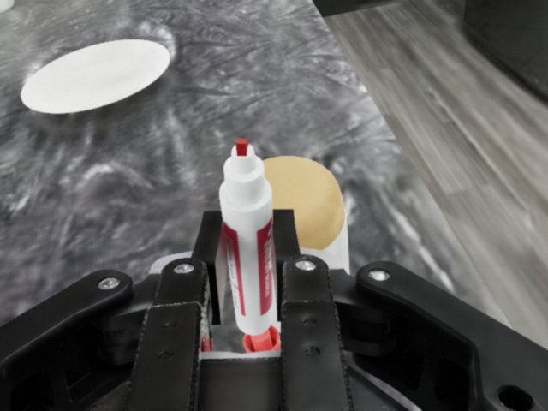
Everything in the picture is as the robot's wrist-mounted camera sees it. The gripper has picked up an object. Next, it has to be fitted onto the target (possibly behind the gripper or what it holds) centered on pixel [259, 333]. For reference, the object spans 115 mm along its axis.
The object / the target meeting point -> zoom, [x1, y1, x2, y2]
[190, 260, 320, 390]
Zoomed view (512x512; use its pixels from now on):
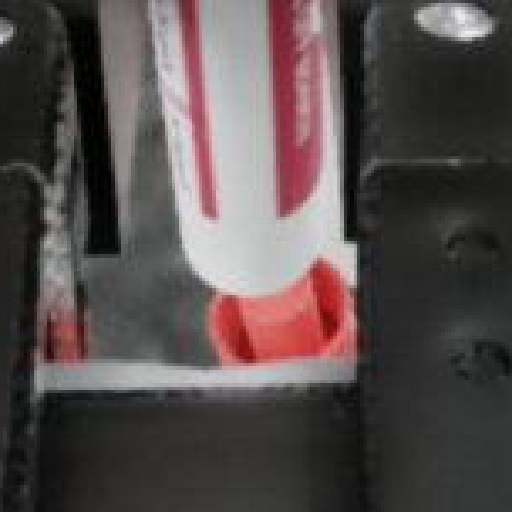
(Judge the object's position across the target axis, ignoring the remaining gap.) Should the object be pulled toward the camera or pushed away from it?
pushed
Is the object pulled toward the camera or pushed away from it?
pulled
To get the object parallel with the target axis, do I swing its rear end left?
Yes
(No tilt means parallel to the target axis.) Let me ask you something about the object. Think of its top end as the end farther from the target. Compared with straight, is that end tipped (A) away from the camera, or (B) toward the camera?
B
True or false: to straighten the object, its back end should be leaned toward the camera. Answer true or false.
false
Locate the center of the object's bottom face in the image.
[252, 232]
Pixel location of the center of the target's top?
[274, 289]
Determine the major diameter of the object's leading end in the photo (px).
142
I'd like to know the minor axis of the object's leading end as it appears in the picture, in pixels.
131
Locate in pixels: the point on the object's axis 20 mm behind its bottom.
[247, 151]
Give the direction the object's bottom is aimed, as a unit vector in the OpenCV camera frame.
[0.00, 0.63, 0.78]
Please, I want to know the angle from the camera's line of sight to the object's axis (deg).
26
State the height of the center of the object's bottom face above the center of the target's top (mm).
16.9
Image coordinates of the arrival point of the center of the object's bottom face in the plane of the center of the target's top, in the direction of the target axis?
[275, 310]
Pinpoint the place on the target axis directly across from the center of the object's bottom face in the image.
[251, 210]
